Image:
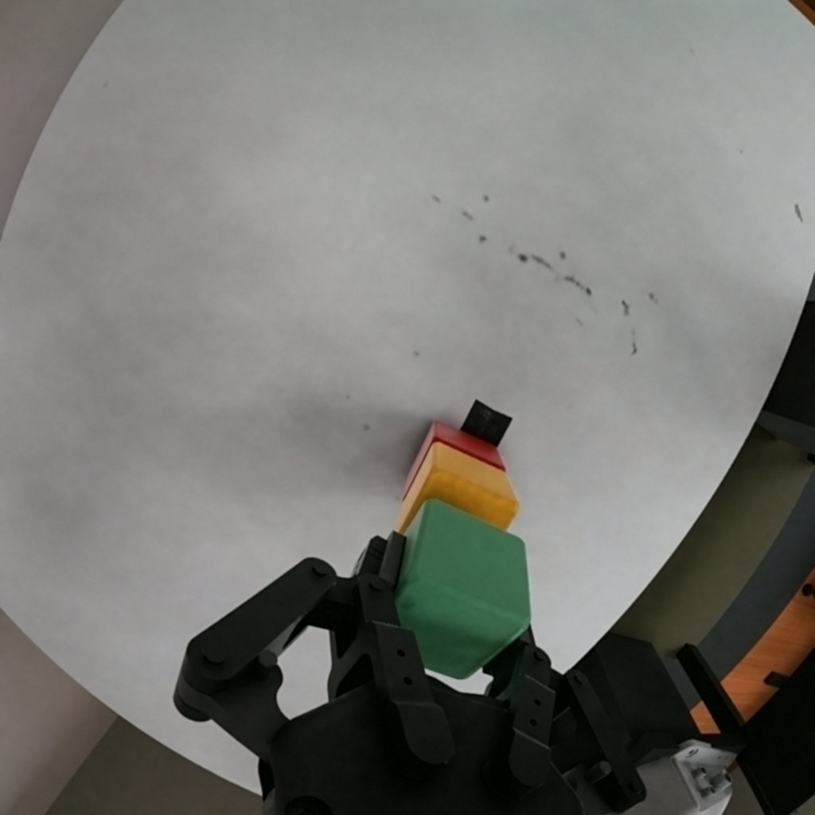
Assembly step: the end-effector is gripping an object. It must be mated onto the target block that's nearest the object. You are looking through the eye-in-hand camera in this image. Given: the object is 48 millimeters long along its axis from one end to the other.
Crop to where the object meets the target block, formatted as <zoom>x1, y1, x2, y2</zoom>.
<zoom>350, 410, 630, 690</zoom>
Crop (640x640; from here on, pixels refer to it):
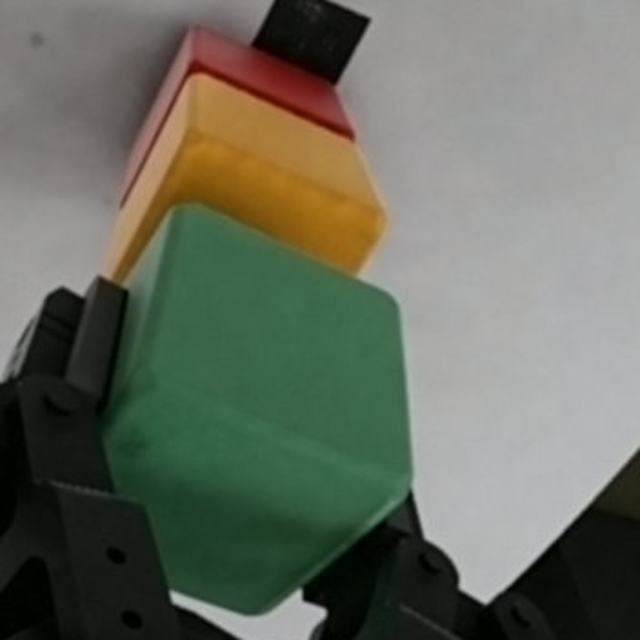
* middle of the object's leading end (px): (233, 327)
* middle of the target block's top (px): (241, 271)
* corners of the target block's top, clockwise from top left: (189, 132), (392, 221), (286, 390), (95, 313)
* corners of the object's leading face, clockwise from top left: (180, 190), (403, 293), (276, 438), (77, 352)
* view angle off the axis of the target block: 28°
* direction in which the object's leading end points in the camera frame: [0.17, -0.36, 0.92]
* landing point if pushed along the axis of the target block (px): (232, 283)

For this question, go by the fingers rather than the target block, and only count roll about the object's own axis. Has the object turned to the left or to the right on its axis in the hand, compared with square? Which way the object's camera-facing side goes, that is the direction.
left

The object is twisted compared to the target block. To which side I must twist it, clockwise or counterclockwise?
Counterclockwise

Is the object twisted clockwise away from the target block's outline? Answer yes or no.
Yes

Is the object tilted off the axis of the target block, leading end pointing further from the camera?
no

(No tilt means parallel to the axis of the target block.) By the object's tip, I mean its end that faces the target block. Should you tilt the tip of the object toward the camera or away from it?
away

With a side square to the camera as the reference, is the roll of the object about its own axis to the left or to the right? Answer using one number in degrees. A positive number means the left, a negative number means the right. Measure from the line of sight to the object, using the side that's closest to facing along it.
-23

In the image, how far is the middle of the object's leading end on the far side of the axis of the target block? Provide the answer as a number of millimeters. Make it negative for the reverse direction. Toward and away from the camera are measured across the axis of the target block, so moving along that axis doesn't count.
2.9
